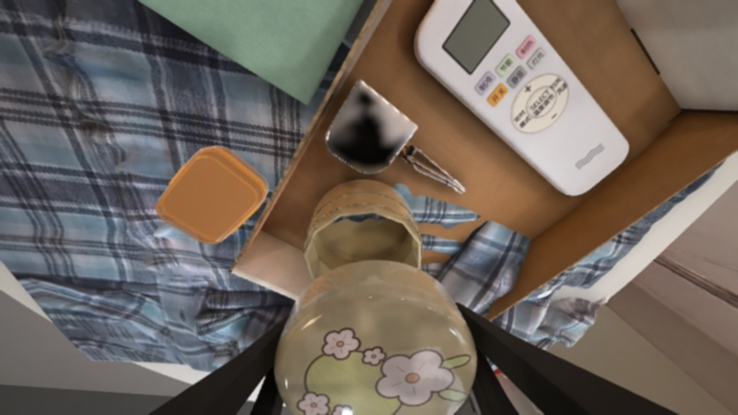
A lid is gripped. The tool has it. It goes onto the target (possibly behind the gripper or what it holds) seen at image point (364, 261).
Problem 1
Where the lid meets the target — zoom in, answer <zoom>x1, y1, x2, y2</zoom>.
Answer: <zoom>230, 125, 520, 415</zoom>
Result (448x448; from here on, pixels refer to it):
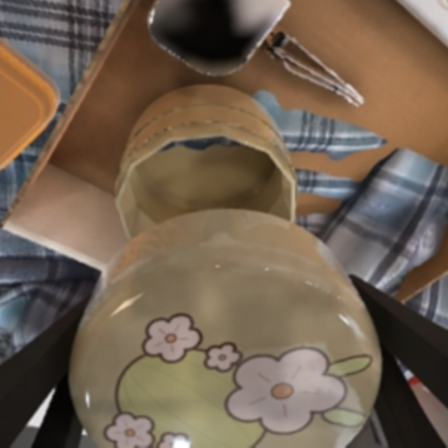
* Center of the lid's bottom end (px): (223,326)
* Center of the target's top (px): (207,211)
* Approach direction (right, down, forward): [-0.04, -0.48, 0.88]
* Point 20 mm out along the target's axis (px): (209,253)
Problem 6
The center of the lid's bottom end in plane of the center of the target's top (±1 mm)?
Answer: No
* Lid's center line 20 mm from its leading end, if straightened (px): (229,413)
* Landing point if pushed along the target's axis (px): (216,221)
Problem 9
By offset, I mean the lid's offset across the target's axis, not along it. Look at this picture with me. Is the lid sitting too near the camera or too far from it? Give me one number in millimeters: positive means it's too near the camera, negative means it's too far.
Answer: -5.5 mm
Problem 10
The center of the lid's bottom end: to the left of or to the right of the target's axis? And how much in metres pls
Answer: Right, 0.0031 m
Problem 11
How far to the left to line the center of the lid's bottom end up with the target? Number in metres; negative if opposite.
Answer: +0.0031
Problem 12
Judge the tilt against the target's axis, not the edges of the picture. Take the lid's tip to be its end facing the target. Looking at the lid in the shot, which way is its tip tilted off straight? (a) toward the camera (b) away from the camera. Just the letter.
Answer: b
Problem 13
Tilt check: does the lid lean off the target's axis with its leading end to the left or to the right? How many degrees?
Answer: 0 deg
